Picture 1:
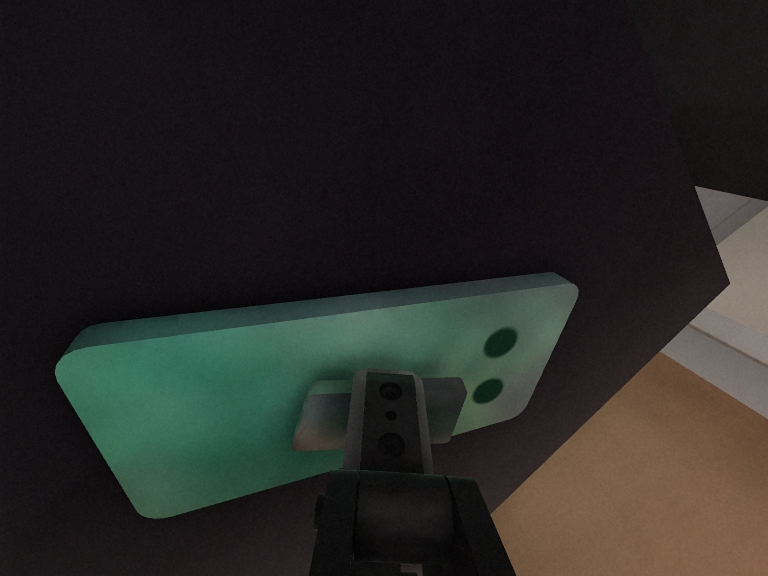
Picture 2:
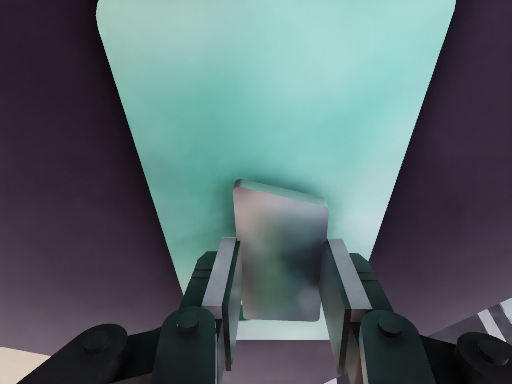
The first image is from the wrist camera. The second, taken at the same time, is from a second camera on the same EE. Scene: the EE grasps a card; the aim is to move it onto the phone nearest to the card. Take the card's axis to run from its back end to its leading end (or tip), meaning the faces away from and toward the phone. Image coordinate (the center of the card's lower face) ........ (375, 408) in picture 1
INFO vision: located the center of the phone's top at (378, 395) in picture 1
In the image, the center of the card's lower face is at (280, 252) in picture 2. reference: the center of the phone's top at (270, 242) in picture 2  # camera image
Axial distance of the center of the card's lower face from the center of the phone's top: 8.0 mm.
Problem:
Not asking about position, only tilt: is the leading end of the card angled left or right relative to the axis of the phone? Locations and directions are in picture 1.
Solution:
right
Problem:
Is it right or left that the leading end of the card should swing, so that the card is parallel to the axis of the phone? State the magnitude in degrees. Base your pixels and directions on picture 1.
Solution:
left, 13 degrees
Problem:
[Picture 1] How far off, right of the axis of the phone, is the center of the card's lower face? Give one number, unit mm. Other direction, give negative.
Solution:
-2.8
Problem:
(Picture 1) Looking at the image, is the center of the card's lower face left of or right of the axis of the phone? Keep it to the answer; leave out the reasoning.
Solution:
left
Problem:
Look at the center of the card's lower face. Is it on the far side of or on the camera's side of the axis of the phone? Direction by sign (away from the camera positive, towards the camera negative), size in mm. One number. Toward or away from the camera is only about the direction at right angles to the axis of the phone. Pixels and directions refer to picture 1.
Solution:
-4.4
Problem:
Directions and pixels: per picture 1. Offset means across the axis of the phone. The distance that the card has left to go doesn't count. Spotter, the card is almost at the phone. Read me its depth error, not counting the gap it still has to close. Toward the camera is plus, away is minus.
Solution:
+4.4 mm
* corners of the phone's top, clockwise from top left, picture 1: (42, 352), (585, 281), (527, 414), (141, 527)
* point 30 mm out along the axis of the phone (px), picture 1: (409, 467)
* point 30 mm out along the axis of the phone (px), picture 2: (274, 315)
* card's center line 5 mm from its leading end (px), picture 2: (281, 261)
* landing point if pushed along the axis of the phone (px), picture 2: (279, 235)
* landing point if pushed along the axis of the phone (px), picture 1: (369, 391)
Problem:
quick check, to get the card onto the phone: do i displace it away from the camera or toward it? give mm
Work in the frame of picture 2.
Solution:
away from the camera, 3.9 mm
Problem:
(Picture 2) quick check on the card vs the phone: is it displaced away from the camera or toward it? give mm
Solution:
toward the camera, 3.9 mm
